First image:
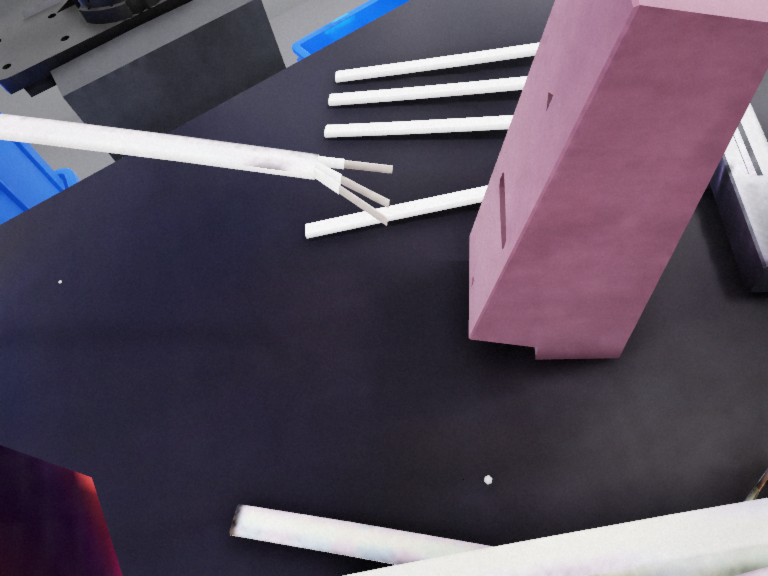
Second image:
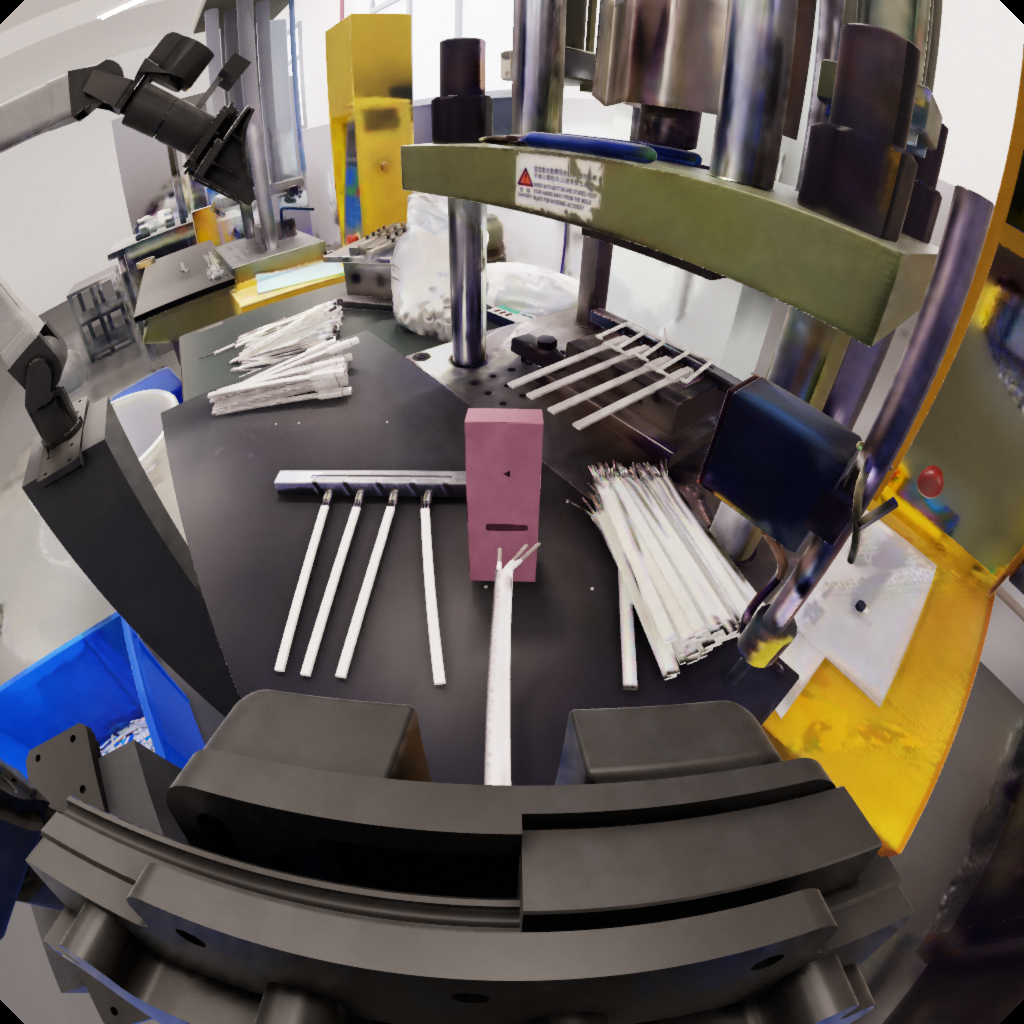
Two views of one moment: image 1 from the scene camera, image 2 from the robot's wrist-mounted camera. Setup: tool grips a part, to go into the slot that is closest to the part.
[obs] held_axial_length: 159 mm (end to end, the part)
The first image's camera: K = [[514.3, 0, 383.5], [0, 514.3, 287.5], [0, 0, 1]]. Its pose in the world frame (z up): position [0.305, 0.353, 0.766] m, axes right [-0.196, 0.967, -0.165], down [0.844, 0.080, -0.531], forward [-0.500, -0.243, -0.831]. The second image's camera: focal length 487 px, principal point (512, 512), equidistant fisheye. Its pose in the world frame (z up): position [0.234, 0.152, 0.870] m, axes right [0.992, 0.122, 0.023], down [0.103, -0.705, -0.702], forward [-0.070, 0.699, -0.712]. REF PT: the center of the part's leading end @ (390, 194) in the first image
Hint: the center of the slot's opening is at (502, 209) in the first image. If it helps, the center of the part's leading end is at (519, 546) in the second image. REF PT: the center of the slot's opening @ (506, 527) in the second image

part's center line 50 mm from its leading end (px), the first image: (189, 170)
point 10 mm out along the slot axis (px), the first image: (466, 205)
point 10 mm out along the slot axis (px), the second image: (506, 537)
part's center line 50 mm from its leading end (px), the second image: (520, 610)
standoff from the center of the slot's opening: 31 mm
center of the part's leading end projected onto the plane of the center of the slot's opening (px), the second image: (519, 516)
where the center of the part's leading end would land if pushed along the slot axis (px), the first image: (512, 210)

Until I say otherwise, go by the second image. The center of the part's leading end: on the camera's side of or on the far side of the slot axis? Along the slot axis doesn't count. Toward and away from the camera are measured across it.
camera's side

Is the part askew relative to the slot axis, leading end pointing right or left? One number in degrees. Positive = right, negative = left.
-1

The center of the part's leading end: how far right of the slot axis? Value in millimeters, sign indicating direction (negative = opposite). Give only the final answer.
7

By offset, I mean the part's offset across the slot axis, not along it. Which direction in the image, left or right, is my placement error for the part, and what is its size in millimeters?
Right, 7 mm
